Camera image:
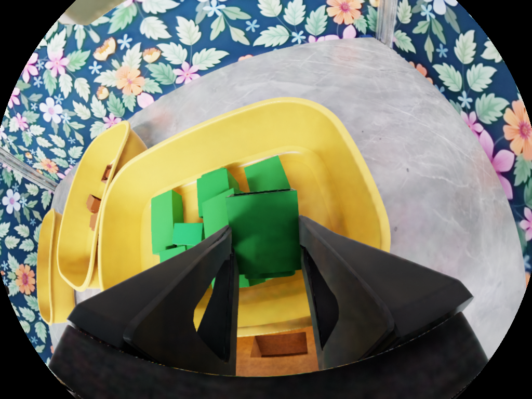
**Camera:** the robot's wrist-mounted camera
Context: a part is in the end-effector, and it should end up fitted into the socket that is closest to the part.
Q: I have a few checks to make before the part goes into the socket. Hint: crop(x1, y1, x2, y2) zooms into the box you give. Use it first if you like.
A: crop(170, 129, 440, 399)
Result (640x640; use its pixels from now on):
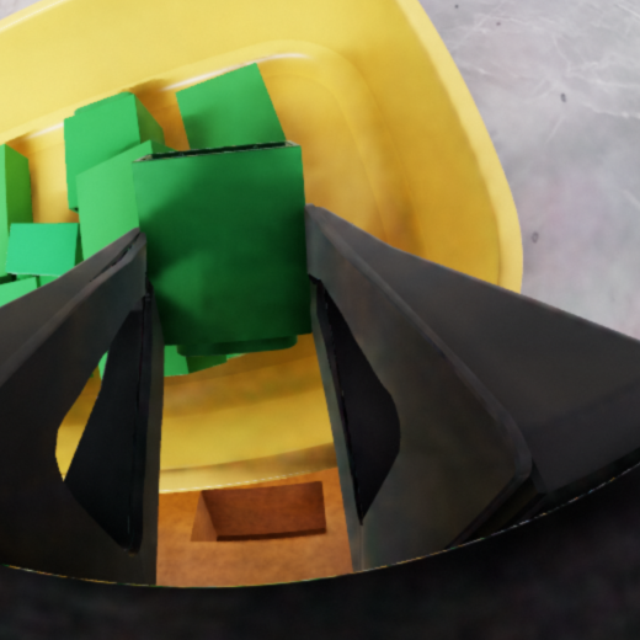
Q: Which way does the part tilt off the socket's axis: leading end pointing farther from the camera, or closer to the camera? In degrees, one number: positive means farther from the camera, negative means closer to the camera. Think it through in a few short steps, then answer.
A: If it were straight, the part would be seen about 61° from end-on
It's seen about 61° from end-on
Its tail end leans 61 - 61 = 0°
So: 0
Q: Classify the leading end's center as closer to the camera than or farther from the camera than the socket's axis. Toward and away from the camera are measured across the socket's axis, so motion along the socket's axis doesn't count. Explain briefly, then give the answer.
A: Leading end at (236, 342), socket at (258, 512)
Gap along the axis ≈ 57.2 mm
Pushed straight in, it lands at (272, 502)
Its miss has a component of 6.5 px farther from the camera
Scale that way ≈ 2.51 px/mm
Offset = 6.5 / 2.51 = 2.6 mm
So: Farther
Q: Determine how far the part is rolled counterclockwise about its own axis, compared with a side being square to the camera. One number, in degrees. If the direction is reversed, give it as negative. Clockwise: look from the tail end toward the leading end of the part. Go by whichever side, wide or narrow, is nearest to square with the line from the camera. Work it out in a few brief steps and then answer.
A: Across its leading end, its midline runs from (177, 346) to (296, 336)
Square to the camera, that would run from (177, 348) to (296, 335)
So it's rolled about 3° clockwise
So: -3
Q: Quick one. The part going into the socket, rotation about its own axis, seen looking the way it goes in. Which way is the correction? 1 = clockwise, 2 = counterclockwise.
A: 1
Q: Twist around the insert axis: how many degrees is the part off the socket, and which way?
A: 5°, counterclockwise
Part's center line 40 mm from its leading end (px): (218, 164)
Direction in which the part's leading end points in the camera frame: [0.10, 0.99, 0.12]
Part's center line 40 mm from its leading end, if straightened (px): (200, 167)
